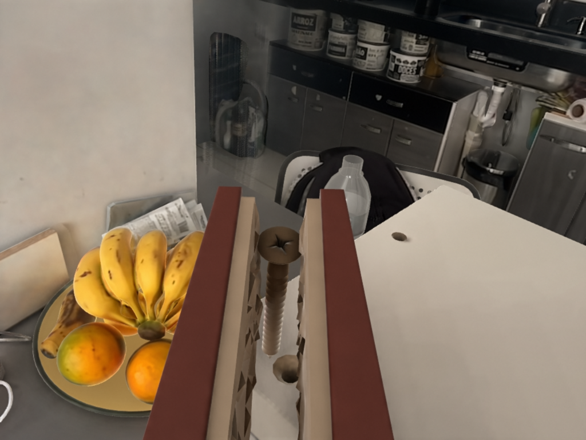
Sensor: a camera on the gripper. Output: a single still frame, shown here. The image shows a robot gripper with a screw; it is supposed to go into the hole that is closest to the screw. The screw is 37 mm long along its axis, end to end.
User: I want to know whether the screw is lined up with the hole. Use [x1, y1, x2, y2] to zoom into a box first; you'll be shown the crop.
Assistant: [170, 230, 360, 420]
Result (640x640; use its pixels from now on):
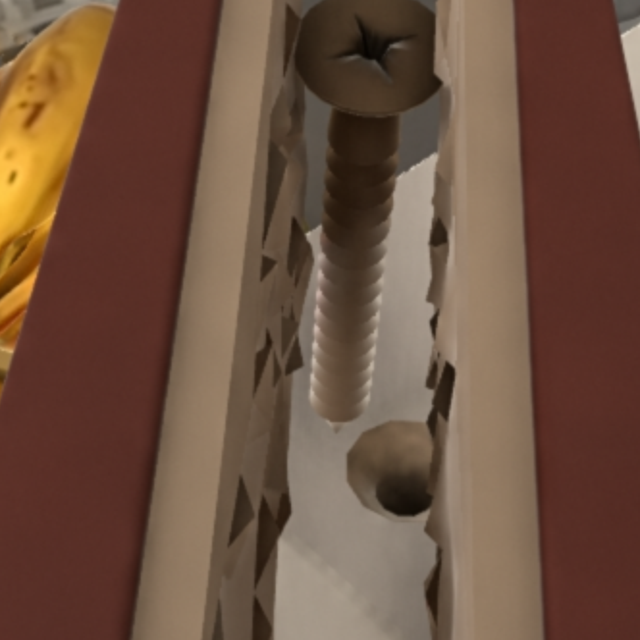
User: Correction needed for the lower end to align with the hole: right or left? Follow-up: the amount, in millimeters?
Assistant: 4.7 mm right
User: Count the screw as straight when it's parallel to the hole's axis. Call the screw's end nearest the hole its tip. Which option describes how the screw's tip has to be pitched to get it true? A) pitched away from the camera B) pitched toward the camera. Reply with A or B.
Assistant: B
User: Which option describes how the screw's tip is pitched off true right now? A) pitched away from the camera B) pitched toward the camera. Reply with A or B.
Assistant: A
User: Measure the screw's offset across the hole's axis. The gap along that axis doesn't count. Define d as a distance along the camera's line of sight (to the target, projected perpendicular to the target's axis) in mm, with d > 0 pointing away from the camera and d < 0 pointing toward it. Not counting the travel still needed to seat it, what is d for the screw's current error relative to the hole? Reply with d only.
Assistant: 1.4
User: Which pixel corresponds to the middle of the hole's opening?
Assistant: (408, 469)
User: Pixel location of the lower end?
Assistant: (335, 434)
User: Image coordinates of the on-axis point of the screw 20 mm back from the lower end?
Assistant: (353, 252)
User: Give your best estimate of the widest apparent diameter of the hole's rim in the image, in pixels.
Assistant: 106
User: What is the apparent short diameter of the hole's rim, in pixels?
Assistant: 85
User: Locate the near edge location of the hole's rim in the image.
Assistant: (404, 514)
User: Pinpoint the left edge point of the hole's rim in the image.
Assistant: (354, 463)
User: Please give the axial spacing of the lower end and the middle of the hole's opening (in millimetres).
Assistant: 0.7
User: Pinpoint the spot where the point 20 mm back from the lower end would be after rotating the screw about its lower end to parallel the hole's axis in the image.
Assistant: (360, 188)
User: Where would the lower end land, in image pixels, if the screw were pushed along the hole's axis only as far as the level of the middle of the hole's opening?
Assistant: (335, 441)
